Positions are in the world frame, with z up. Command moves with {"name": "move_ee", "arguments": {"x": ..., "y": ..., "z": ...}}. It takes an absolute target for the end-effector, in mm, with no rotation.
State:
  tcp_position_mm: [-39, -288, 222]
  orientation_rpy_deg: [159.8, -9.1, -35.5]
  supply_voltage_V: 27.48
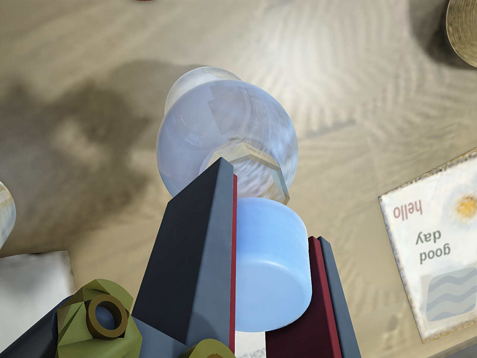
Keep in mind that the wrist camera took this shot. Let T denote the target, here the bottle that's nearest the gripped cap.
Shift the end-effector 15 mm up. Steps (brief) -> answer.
Now at [-39, -288, 222]
Move by [0, 0, 15]
x: -39 + 0 = -39
y: -288 + 0 = -288
z: 222 + 15 = 237
So: {"name": "move_ee", "arguments": {"x": -39, "y": -288, "z": 237}}
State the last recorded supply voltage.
27.48 V
